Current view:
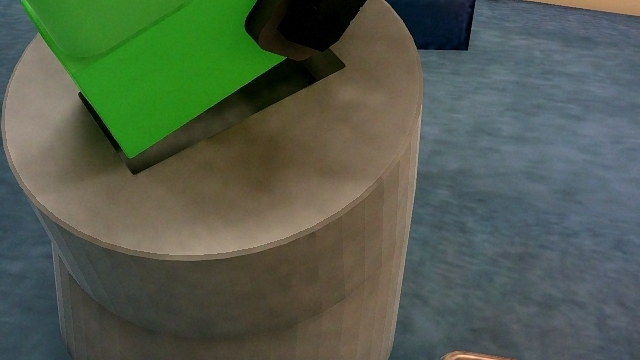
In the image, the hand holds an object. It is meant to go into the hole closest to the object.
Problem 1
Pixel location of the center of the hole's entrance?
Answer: [212, 79]

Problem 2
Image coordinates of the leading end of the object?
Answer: [201, 62]

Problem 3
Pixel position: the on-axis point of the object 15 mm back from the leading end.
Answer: [184, 26]

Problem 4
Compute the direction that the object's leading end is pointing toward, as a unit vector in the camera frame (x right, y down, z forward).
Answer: [0.17, 0.51, 0.84]

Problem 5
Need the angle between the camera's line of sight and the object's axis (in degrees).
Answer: 43

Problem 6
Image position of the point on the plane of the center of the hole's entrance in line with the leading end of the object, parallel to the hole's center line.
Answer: [204, 78]

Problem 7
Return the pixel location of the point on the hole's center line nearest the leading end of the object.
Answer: [209, 64]

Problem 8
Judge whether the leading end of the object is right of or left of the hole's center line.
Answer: left

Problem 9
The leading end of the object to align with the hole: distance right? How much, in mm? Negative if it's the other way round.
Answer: +2

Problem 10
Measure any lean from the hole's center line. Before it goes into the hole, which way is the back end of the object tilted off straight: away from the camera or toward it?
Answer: The back end is tilted 4° toward the camera.

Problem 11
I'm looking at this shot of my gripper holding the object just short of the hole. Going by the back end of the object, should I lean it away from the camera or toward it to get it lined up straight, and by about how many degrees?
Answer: Away from the camera, 4°

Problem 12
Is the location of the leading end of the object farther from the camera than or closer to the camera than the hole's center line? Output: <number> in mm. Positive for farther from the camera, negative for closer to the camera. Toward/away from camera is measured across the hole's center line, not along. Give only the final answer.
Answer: +1

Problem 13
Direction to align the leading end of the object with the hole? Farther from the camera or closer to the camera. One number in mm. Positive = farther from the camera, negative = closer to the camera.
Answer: -1

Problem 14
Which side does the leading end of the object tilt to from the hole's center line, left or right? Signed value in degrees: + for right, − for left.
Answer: +8

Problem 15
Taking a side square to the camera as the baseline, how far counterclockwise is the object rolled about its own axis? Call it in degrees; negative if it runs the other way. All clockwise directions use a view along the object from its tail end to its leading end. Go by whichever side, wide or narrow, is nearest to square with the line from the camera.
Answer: +11
